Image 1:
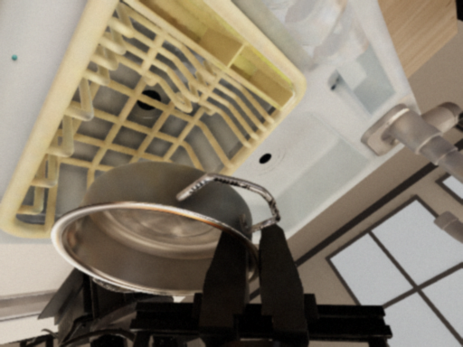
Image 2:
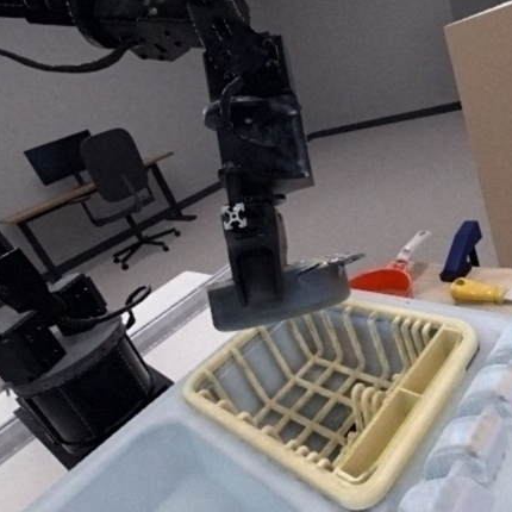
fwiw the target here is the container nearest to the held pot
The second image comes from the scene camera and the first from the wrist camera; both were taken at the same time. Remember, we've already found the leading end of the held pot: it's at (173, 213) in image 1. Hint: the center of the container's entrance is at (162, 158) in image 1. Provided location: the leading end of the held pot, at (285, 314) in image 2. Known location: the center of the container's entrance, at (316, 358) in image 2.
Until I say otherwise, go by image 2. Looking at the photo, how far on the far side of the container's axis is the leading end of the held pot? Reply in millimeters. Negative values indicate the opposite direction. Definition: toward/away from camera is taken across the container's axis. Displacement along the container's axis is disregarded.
6.1
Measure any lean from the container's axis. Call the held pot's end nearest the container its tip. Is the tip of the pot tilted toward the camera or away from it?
toward
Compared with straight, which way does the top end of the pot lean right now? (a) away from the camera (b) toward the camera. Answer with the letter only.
a
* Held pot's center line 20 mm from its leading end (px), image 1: (165, 244)
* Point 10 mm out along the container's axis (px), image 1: (166, 169)
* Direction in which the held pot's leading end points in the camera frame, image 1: [0.05, -0.73, 0.68]
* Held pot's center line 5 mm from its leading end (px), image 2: (284, 307)
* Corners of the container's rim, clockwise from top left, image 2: (183, 385), (294, 291), (472, 325), (360, 493)
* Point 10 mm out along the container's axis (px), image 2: (310, 346)
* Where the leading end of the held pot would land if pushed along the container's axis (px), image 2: (305, 357)
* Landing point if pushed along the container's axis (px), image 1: (158, 168)
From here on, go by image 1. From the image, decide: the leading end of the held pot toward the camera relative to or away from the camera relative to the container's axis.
Away
